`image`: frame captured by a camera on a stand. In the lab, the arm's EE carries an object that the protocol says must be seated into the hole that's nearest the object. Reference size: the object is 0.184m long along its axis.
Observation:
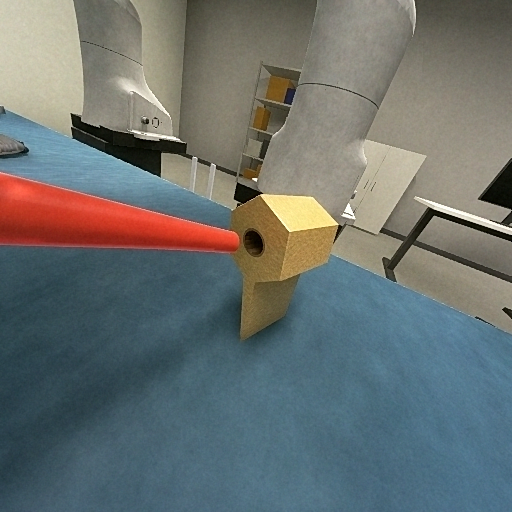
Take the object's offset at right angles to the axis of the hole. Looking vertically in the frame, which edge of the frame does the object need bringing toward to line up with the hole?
The bottom edge
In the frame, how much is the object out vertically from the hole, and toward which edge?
1 mm, toward the top edge
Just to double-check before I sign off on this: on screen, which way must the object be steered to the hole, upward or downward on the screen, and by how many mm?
Downward, 1 mm
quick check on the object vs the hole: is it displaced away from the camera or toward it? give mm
toward the camera, 1 mm
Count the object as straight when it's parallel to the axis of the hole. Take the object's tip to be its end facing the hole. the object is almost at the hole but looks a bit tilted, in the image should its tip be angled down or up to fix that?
its tip should be angled up.
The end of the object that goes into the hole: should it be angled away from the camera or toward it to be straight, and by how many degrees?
Toward the camera, 10°
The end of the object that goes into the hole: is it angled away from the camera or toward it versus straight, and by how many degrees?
Away from the camera, 10°
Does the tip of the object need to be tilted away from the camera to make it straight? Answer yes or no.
no
